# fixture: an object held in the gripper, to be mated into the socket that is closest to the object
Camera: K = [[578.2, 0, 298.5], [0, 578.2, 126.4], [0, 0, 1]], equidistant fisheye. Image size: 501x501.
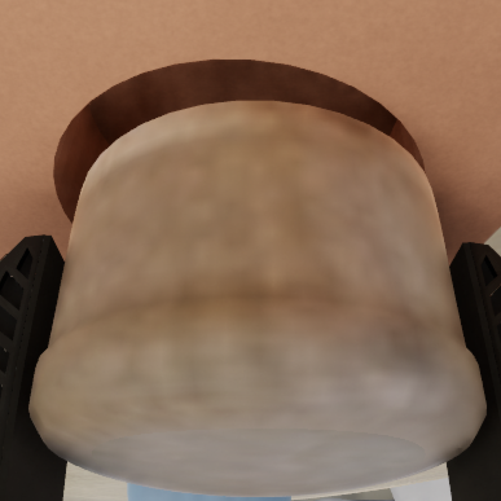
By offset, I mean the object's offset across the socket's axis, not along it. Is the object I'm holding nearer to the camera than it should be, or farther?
It's farther than it should be.
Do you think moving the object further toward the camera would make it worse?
No
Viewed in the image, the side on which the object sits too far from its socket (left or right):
Right
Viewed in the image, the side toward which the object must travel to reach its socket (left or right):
Left
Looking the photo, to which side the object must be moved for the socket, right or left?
Left
